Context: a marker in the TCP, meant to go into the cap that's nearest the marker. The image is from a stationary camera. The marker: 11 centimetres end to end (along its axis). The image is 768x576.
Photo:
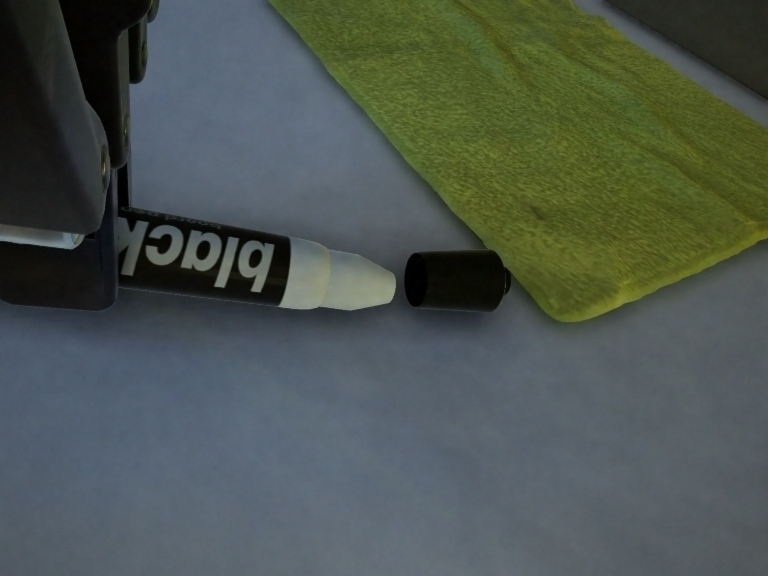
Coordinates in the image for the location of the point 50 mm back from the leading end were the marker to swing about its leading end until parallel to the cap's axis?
(185, 286)

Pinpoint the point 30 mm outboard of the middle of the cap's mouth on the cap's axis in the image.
(307, 278)

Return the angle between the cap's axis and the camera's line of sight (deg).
65°

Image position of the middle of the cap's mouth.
(416, 279)

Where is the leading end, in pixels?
(389, 287)

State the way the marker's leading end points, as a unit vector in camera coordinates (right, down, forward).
[0.92, 0.14, 0.37]

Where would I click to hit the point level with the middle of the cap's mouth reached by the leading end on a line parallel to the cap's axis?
(419, 288)

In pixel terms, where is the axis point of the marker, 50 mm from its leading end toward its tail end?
(188, 257)

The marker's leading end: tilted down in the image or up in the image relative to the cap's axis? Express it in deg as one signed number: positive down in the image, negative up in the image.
8

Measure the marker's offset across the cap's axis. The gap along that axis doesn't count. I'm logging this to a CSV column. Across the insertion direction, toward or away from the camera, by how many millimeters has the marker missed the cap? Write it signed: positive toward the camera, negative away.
1.9

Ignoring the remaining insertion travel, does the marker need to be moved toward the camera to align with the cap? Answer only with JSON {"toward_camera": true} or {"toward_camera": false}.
{"toward_camera": false}

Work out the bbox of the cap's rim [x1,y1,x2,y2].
[405, 253, 428, 306]
